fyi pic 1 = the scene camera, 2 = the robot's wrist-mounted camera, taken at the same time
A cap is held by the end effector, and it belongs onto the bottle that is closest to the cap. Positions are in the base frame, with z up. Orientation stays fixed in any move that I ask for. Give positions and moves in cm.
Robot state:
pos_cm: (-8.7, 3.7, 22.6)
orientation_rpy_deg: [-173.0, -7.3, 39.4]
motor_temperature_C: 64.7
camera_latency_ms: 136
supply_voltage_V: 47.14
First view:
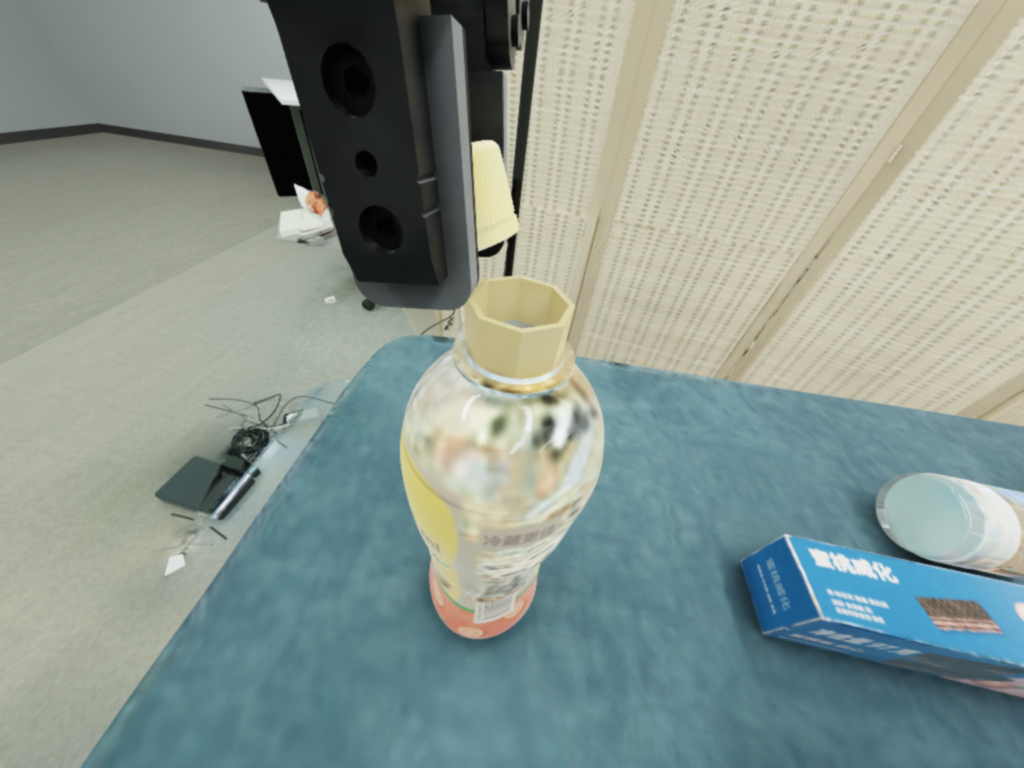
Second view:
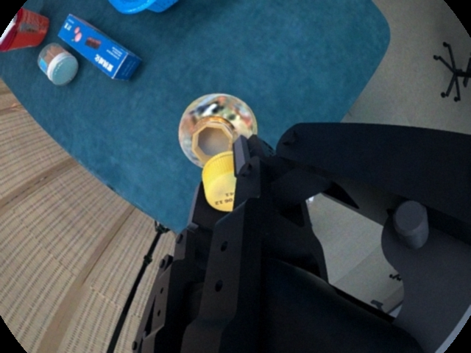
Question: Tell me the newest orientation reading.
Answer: [-173.0, -7.3, 39.4]
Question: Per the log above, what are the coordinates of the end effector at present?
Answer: (-8.7, 3.7, 22.6)
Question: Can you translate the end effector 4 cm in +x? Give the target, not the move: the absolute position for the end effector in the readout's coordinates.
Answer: (-4.7, 3.7, 22.6)
